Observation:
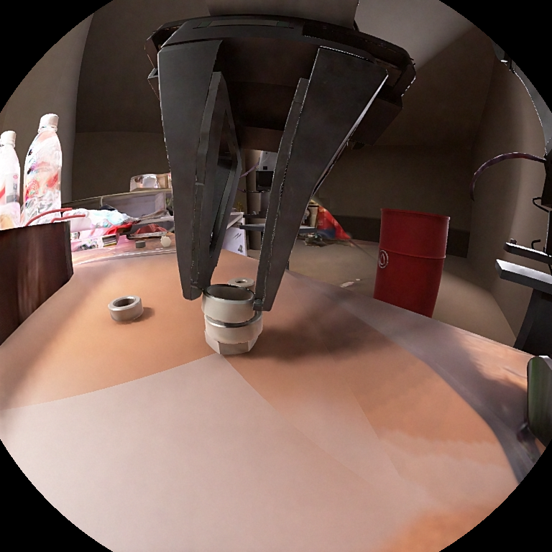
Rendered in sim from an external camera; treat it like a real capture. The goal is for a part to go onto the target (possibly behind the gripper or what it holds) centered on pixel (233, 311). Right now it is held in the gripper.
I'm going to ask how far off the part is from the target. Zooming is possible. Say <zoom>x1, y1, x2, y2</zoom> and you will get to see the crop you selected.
<zoom>170, 260, 310, 400</zoom>
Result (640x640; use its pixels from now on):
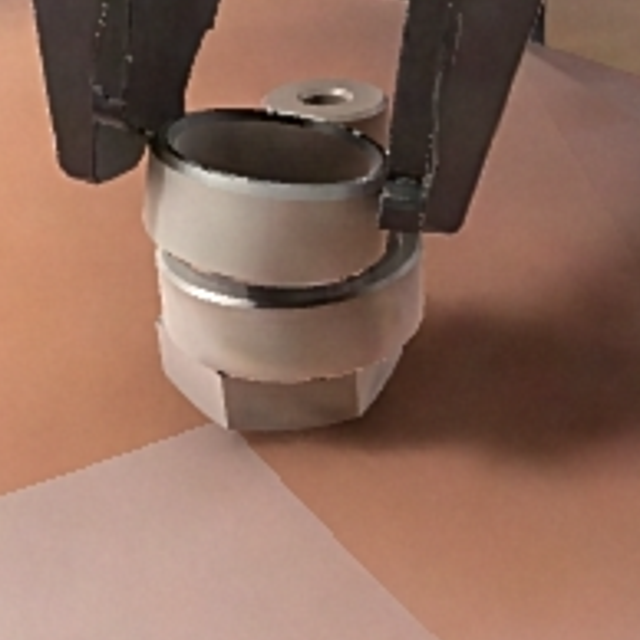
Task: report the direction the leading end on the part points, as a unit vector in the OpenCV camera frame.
[-0.17, 0.96, 0.22]
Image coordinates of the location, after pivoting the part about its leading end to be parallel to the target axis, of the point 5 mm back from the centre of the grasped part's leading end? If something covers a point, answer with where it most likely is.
[258, 171]
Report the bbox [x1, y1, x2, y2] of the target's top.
[155, 183, 422, 301]
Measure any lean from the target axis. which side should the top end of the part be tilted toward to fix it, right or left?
left
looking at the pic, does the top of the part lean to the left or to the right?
right
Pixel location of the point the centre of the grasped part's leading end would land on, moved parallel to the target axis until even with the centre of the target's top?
[268, 280]
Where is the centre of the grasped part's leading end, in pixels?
[264, 235]
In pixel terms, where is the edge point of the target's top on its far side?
[283, 183]
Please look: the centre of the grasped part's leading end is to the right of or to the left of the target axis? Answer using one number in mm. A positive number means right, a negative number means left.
-1.8
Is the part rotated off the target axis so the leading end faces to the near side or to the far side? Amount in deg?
2 degrees to the near side
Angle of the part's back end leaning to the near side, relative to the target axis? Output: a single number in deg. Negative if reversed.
-2
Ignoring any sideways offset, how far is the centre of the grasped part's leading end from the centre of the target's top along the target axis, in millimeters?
3.8 mm
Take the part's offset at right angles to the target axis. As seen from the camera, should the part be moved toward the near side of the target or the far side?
far
